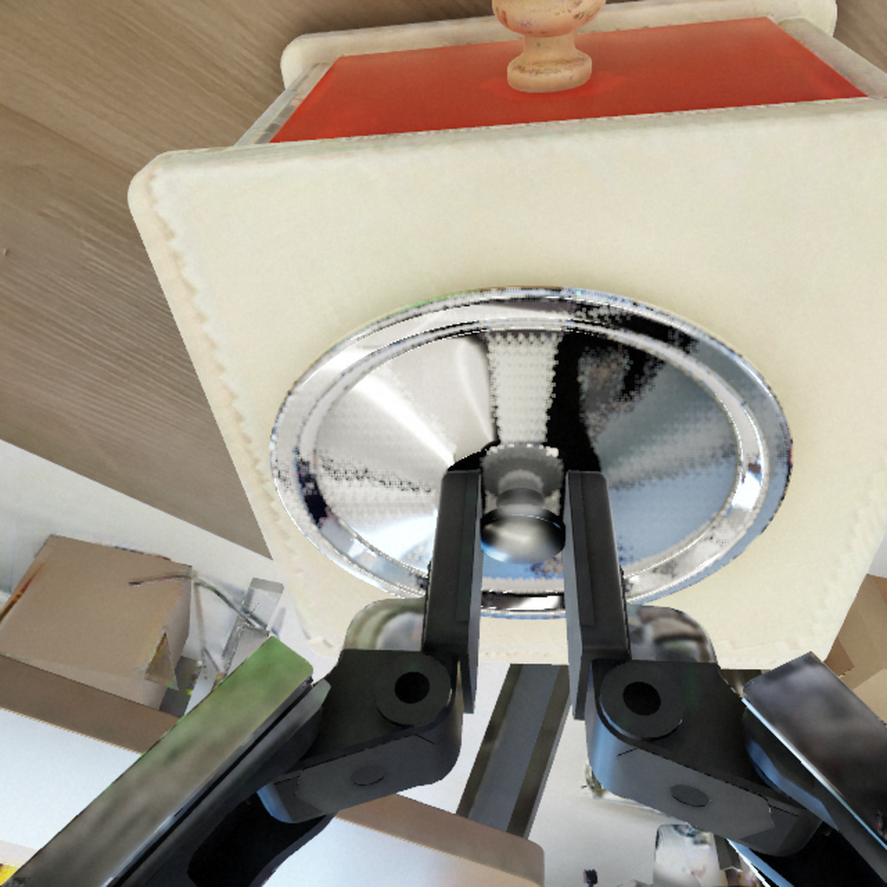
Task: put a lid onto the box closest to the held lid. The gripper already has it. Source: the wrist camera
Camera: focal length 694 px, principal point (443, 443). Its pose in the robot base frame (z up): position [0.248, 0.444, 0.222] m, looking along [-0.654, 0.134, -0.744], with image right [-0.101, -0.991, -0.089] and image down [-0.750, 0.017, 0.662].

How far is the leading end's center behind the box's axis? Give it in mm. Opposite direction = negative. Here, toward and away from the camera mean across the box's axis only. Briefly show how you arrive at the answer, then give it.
Leading end at (520, 485), box at (555, 485)
Gap along the axis ≈ 12.9 mm
Pushed straight on, it lands at (521, 443)
Its miss has a component of 42.6 px toward the viewer
Scale that way ≈ 3.33 px/mm
Offset = 42.6 / 3.33 = 12.8 mm
Answer: -12.8

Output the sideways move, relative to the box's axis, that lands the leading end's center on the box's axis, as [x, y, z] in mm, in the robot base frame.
[-12.8, -7.3, 0.0]

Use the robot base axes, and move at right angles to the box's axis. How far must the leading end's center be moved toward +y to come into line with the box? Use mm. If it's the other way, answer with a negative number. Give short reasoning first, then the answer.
Move to the right ≈ 7.3 mm, along [0.00, -1.00, 0.00]
Move away from the viewer ≈ 12.8 mm, along [-1.00, 0.00, 0.00]
y: 7.3 × -1.0 + 12.8 × 0.0 = -7.3 mm
Answer: -7.3

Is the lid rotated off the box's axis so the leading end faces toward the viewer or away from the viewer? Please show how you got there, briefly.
Leading end at (520, 485)
10 mm back along its center line: (520, 526)
If it were straight, that would be at (520, 522)
The difference has a component of 4.2 px away from the viewer
At about 3.54 px/mm, that's 4.2 / 3.54 = 1.2 mm
Its back end leans asin(1.2 / 10) = 7° that way, so its leading end points toward the viewer
Answer: Toward

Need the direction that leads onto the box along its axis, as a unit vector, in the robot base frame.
[0.00, 0.00, -1.00]

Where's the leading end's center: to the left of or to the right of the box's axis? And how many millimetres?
Left, 7.3 mm

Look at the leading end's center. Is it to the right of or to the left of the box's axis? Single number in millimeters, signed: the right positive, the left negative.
-7.3

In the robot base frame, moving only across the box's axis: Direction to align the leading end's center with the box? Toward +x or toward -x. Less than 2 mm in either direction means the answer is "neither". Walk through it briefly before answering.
Move to the right ≈ 7.3 mm, along [0.00, -1.00, 0.00]
Move away from the viewer ≈ 12.8 mm, along [-1.00, 0.00, 0.00]
x: 7.3 × 0.0 + 12.8 × -1.0 = -12.8 mm
Answer: -x
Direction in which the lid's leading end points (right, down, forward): [0.07, -0.75, 0.66]
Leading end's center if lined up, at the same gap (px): (557, 528)
